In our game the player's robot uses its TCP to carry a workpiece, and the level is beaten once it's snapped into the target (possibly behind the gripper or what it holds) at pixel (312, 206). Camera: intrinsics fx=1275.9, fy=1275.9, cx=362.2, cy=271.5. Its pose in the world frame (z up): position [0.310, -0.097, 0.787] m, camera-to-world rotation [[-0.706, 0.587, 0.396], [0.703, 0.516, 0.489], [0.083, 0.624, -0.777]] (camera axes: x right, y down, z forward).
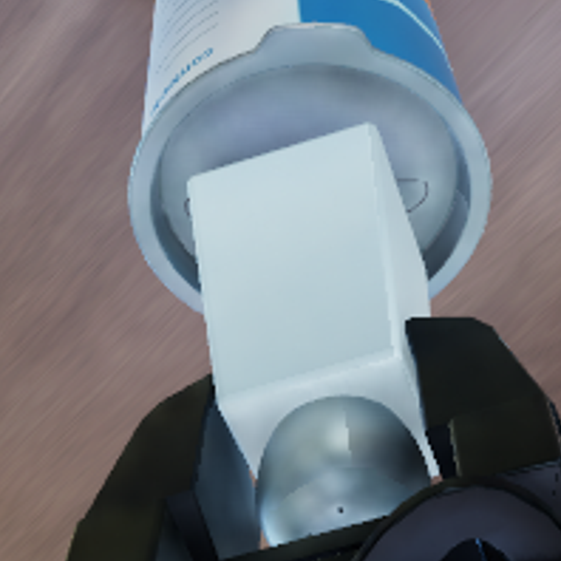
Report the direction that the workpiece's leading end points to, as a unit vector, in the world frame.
[0.01, -0.02, -1.00]
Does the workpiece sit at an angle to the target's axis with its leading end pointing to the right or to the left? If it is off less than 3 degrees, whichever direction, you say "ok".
ok
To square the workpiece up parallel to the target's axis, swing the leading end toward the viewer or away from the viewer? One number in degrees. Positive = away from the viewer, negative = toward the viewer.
0.1
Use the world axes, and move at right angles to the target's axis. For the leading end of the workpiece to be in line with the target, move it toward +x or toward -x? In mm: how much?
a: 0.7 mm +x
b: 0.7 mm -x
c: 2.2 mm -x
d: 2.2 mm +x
c
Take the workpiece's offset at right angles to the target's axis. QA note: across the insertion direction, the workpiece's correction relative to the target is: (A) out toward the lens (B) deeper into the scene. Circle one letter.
A
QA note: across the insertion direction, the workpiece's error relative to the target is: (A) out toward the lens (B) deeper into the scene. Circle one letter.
B
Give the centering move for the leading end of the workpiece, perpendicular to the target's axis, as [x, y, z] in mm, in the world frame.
[-2.2, -1.5, 0.0]
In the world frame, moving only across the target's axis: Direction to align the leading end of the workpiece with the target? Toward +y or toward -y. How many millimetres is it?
1.5 mm -y
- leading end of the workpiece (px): x=310, y=224
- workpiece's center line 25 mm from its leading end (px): x=321, y=313
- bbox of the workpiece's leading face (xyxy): [184, 116, 426, 321]
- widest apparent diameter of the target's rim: 318 px
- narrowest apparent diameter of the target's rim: 258 px
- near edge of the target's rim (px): x=300, y=66
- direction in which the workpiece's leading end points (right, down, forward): [-0.10, -0.62, 0.78]
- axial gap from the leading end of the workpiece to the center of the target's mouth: 2.1 mm
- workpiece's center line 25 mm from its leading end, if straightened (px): x=318, y=313
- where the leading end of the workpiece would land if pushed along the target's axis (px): x=309, y=218
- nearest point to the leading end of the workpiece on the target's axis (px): x=312, y=213
